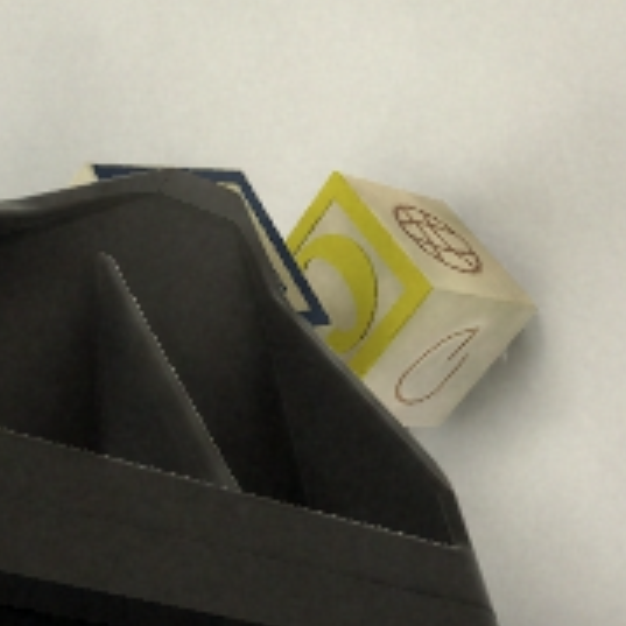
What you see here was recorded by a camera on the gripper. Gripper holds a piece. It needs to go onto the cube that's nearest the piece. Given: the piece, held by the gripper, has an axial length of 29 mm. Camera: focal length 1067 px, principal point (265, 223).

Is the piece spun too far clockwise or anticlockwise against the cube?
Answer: clockwise
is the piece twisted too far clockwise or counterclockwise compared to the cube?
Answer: clockwise
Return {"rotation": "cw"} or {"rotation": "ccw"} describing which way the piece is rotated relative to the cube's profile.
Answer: {"rotation": "cw"}
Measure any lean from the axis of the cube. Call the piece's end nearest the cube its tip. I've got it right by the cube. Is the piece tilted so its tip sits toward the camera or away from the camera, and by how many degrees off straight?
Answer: Tip away from the camera, 5.3°
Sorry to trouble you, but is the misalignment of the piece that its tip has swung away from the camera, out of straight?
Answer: Yes
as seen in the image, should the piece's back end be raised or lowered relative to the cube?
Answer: it should be raised.
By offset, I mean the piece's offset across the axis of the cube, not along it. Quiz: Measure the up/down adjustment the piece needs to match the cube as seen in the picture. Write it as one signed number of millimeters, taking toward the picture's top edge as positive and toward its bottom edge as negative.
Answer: +3.6 mm
